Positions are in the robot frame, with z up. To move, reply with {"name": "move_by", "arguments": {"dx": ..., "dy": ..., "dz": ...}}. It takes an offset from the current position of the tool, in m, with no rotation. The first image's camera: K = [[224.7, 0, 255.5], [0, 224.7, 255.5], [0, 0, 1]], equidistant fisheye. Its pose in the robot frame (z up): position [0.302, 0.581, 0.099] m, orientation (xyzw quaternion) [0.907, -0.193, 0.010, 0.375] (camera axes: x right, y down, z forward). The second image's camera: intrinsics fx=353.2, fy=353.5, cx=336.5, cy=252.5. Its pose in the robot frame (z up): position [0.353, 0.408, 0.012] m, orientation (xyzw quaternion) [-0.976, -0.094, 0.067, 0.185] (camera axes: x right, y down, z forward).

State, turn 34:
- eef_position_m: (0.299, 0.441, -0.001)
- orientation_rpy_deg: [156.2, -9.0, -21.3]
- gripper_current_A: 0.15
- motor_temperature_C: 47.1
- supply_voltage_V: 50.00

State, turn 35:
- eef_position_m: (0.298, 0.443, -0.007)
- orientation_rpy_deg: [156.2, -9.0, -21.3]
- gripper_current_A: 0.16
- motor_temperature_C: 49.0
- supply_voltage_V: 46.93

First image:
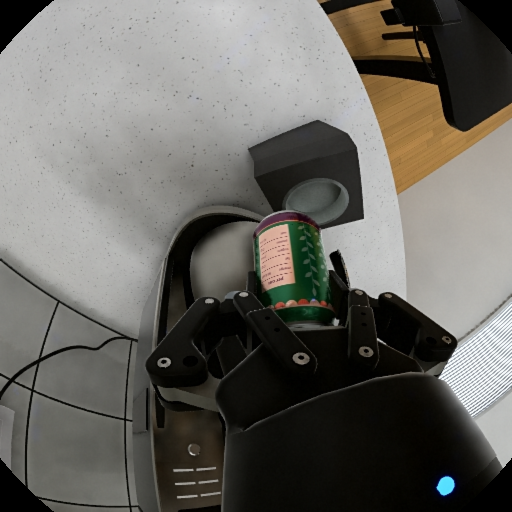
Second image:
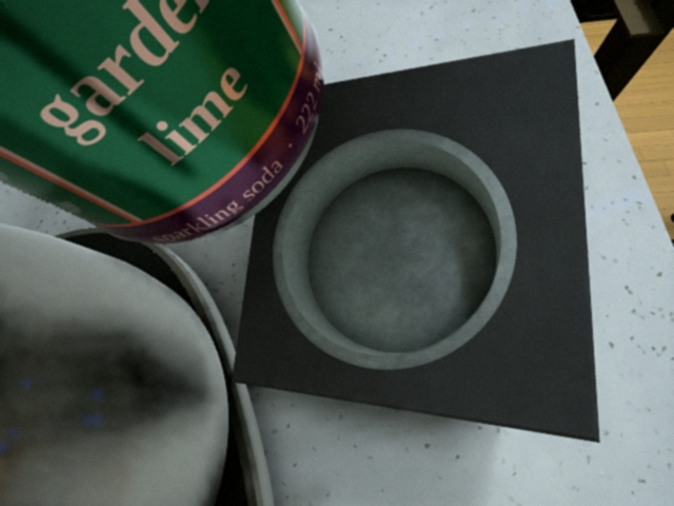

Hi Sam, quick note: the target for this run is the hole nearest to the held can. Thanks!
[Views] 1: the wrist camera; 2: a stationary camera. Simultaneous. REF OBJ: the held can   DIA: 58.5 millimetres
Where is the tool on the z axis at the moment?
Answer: -0.007
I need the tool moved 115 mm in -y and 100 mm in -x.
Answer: {"name": "move_by", "arguments": {"dx": -0.100, "dy": -0.115, "dz": 0.000}}
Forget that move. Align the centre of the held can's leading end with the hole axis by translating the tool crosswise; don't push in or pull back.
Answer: {"name": "move_by", "arguments": {"dx": 0.031, "dy": -0.013, "dz": 0.005}}
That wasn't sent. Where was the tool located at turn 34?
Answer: (0.299, 0.441, -0.001)
